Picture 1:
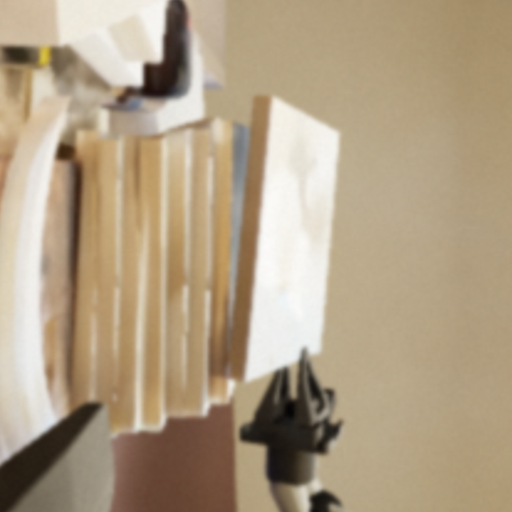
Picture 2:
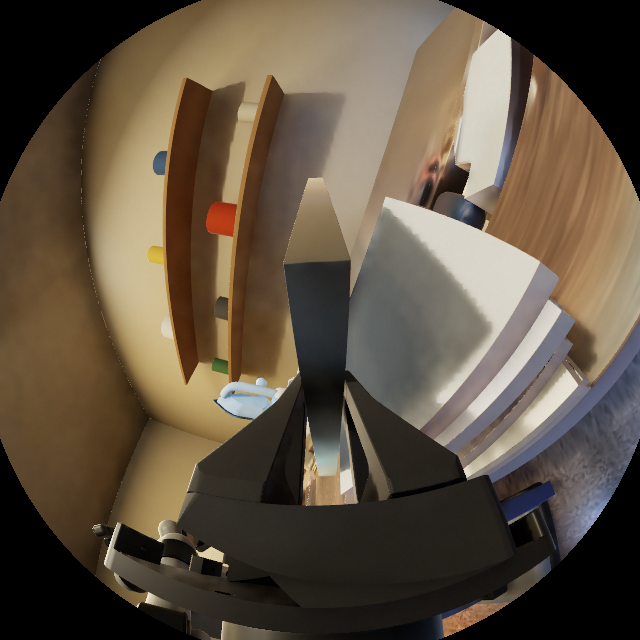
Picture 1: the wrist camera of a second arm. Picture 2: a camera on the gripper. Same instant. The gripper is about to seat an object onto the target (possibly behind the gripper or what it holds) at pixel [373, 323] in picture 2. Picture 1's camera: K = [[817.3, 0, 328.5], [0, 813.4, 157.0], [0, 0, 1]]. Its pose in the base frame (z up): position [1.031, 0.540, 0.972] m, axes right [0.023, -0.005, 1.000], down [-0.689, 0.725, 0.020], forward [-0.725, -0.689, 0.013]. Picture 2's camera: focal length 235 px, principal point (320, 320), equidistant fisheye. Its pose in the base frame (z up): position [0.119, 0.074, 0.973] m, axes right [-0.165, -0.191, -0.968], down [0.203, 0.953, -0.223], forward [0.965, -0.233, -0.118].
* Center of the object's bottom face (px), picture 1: (282, 237)
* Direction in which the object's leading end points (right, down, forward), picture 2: [1.00, -0.04, -0.01]
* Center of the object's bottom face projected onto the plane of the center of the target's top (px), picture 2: (369, 322)
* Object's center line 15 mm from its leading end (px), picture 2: (315, 313)
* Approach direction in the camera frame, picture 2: [0.97, 0.22, 0.12]
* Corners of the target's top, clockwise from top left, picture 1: (232, 120), (253, 128), (249, 343), (227, 404)
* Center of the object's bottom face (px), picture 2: (330, 313)

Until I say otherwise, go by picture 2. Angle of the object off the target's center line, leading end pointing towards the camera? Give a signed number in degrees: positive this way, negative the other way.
+7
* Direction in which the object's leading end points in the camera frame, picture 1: [-0.96, -0.06, 0.28]
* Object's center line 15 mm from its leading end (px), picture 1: (296, 238)

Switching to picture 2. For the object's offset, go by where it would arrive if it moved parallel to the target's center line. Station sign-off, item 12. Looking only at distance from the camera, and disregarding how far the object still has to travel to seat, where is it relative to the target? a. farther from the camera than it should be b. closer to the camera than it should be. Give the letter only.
a

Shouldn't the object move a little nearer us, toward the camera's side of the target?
Yes
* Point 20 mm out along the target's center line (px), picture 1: (260, 248)
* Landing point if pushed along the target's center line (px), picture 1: (241, 236)
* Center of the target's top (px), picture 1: (242, 247)
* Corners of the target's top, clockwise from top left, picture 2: (385, 196), (540, 260), (340, 495), (335, 336)

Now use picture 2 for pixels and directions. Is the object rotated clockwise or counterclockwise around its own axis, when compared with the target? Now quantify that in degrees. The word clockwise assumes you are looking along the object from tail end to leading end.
Clockwise, 6°

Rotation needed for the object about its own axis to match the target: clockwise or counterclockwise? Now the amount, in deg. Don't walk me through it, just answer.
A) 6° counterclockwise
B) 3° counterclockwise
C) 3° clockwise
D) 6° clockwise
A

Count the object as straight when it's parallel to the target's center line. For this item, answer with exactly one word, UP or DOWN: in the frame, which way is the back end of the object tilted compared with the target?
DOWN
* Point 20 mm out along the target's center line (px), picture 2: (354, 319)

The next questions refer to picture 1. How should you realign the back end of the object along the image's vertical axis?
Tilt it up

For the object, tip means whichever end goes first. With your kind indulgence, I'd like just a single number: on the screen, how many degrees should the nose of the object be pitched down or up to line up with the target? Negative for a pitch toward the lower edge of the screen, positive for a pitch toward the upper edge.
-4°
